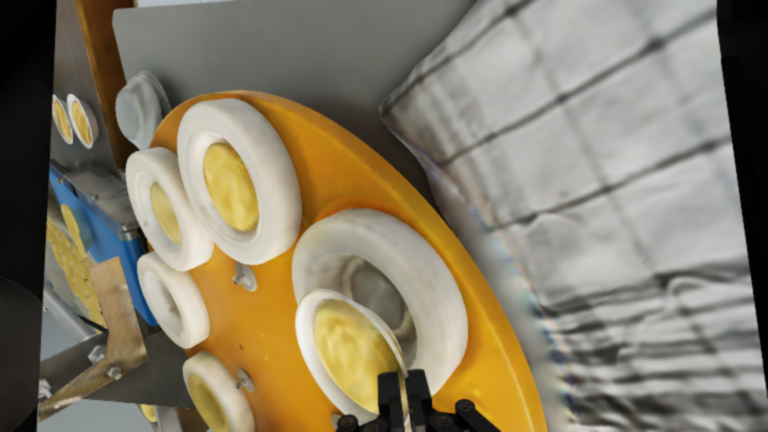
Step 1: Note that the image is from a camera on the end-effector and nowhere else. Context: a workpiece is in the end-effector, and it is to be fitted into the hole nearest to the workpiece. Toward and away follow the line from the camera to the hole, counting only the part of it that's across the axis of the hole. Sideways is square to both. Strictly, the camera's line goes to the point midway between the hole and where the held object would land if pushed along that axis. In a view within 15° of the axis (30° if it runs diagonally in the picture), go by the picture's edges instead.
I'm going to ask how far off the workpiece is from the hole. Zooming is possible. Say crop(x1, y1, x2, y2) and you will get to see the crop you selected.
crop(160, 92, 500, 432)
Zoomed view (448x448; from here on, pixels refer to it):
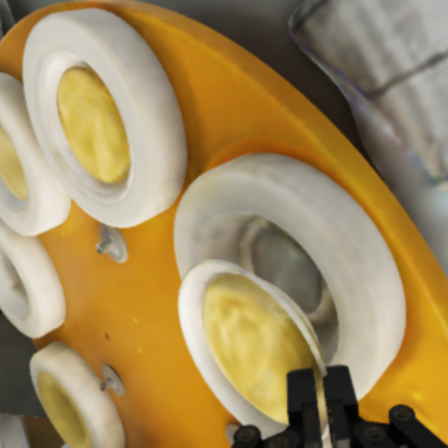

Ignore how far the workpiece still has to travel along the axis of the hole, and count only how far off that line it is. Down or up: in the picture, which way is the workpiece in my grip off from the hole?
down

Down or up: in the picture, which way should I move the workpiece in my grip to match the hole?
up

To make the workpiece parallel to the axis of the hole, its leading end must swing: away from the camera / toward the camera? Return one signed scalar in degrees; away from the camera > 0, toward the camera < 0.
1
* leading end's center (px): (272, 334)
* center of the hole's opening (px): (262, 295)
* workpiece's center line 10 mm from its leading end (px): (254, 349)
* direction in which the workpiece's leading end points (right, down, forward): [0.63, -0.31, 0.71]
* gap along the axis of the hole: 5 mm
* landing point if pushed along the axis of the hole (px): (281, 326)
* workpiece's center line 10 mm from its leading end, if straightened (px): (255, 349)
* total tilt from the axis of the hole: 1 degree
